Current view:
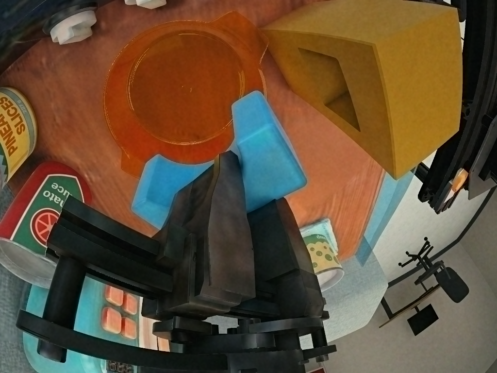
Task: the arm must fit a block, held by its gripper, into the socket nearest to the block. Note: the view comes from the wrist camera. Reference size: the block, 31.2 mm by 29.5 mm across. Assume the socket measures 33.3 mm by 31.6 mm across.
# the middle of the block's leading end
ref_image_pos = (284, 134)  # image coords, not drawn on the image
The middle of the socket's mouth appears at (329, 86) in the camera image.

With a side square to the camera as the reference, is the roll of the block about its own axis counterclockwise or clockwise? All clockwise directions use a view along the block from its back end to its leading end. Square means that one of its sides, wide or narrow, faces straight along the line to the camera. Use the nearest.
clockwise
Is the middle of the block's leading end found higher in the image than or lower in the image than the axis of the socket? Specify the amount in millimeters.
6.6 mm lower
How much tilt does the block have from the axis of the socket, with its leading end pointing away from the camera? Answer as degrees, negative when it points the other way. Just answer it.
-7
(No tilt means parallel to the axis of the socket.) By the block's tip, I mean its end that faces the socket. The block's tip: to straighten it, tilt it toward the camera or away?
Away, by 7°.
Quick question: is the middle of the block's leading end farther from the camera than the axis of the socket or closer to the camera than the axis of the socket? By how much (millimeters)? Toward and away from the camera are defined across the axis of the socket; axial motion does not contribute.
6.6 mm closer
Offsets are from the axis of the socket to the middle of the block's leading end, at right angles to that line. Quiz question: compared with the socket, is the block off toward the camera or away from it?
Toward it
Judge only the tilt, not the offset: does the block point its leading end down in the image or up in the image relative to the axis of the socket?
down
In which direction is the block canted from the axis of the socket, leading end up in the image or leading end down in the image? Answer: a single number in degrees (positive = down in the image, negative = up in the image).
+4
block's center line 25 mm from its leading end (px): (228, 164)
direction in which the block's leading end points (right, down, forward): [0.85, -0.43, -0.30]
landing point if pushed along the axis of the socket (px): (343, 97)
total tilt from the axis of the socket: 8 deg
